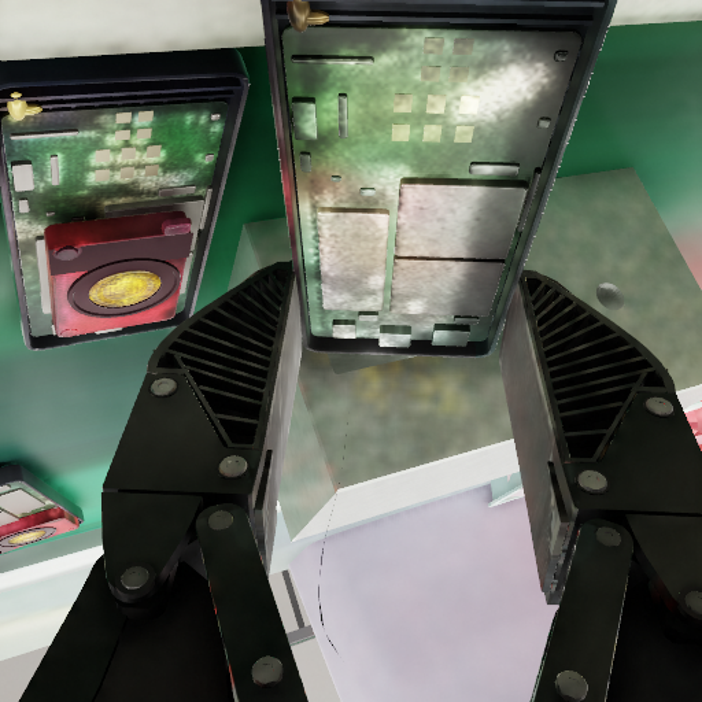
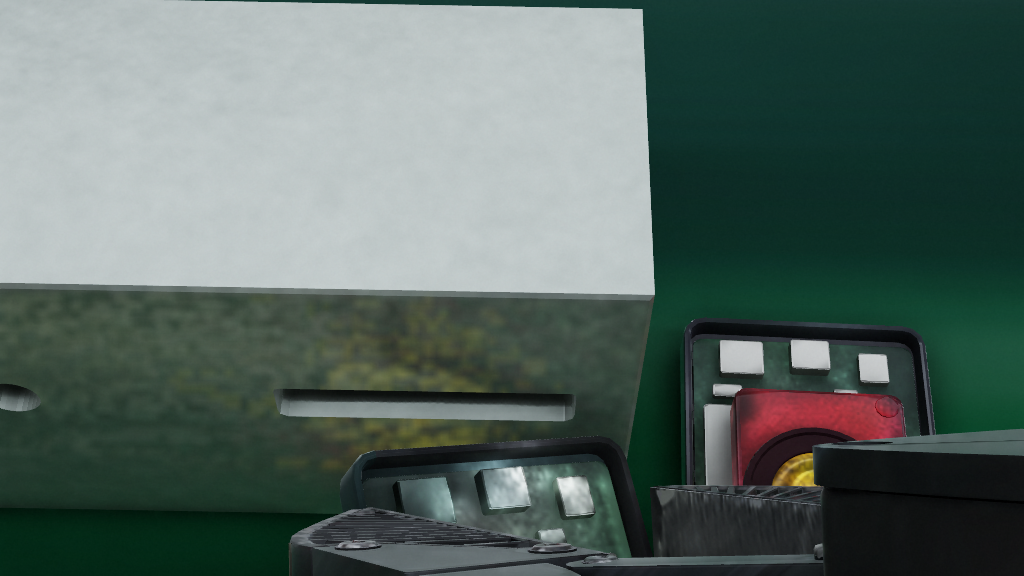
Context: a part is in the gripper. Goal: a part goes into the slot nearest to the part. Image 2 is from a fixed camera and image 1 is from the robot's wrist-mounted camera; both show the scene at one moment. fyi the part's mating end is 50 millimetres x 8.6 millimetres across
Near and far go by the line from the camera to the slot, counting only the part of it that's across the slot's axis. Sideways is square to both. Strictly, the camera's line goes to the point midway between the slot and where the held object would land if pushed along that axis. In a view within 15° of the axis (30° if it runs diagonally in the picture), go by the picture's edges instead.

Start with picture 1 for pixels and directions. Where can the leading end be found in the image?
(397, 342)

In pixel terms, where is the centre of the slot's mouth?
(412, 340)

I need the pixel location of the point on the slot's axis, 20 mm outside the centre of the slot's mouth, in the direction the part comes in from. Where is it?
(437, 306)

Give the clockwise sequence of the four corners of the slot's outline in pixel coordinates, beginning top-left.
(323, 342), (482, 308), (495, 337), (335, 374)

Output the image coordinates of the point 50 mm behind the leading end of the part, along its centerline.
(407, 230)

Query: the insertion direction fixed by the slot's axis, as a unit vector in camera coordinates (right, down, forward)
[-0.26, 0.42, 0.87]

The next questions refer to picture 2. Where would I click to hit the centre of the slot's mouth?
(425, 405)

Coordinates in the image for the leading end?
(481, 450)

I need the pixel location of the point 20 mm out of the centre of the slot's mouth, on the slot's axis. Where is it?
(419, 512)

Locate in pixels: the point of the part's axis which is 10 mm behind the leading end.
(494, 507)

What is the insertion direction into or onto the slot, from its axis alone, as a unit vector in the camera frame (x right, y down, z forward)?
[0.02, -0.84, 0.54]

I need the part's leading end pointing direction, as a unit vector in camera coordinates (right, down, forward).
[-0.23, -0.88, 0.43]

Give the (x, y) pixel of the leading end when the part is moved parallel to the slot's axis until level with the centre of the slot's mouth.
(482, 396)

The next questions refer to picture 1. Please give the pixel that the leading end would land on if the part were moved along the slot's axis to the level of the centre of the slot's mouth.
(386, 358)

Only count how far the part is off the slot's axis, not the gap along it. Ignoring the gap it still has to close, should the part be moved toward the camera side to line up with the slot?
No

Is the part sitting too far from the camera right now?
No

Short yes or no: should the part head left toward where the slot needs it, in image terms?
No

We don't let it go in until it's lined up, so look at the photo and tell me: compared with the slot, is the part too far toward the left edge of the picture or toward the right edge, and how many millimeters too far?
Toward the left edge, 2.9 mm

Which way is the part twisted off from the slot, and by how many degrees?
Clockwise, 22°

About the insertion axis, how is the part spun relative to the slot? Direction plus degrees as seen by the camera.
CW 22°
